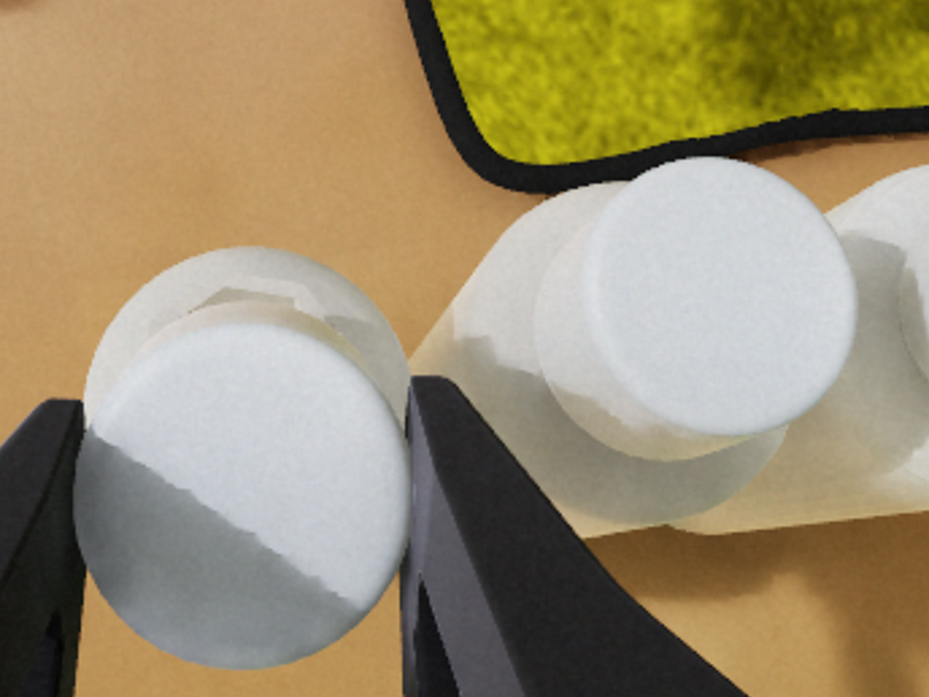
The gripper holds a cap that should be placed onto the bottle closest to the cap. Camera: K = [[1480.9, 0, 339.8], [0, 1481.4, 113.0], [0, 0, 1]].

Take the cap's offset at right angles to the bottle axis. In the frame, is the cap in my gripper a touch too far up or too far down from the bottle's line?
down
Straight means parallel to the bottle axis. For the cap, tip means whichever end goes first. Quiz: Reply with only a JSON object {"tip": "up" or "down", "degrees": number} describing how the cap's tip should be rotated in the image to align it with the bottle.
{"tip": "down", "degrees": 12.5}
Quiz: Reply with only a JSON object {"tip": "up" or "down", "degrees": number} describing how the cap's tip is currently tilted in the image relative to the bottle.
{"tip": "up", "degrees": 12.5}
